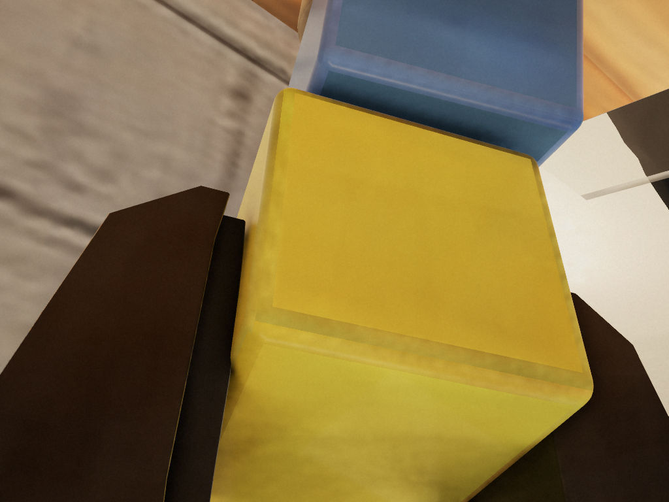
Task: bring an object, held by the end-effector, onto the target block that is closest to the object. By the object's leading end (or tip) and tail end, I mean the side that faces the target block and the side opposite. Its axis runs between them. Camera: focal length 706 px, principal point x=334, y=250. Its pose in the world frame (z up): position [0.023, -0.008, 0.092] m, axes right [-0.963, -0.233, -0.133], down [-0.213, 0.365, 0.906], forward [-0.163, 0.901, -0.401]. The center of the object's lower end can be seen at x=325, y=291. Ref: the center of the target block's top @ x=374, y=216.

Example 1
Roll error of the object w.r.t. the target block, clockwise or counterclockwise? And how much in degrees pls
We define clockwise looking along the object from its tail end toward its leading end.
2.9° clockwise
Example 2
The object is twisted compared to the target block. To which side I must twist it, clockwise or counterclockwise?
Counterclockwise
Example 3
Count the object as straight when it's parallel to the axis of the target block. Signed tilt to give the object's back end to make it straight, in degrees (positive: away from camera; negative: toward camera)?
+17.8°
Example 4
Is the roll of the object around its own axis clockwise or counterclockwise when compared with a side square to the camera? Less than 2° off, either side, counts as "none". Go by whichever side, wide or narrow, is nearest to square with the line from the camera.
Clockwise
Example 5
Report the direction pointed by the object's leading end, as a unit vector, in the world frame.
[0.03, 0.32, -0.95]
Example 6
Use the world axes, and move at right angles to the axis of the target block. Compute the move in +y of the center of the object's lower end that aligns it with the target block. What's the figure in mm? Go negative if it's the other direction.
-0.9
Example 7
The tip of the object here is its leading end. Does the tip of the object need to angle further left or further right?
Further right
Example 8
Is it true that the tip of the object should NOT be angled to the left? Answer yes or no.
yes
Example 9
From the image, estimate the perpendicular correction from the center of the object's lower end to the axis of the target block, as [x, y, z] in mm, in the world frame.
[-5.0, -0.9, 0.0]
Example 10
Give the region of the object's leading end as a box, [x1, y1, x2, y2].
[182, 76, 541, 415]
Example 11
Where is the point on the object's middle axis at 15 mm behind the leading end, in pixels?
x=321, y=393
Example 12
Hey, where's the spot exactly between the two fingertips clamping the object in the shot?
x=361, y=292
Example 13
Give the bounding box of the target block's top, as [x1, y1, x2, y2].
[245, 55, 592, 303]
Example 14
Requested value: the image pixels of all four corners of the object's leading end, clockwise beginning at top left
x=280, y=76, x=541, y=151, x=352, y=415, x=182, y=383
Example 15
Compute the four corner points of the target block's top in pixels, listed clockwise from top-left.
x=320, y=55, x=592, y=128, x=404, y=303, x=245, y=269
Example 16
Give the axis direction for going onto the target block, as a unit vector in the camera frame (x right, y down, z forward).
[0.13, -0.91, 0.40]
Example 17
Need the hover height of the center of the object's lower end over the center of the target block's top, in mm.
11.6
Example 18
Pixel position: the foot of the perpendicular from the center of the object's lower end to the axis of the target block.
x=364, y=296
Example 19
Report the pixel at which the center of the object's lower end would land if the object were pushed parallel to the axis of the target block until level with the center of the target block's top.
x=337, y=211
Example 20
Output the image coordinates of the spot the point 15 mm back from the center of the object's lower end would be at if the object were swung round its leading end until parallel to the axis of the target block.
x=308, y=406
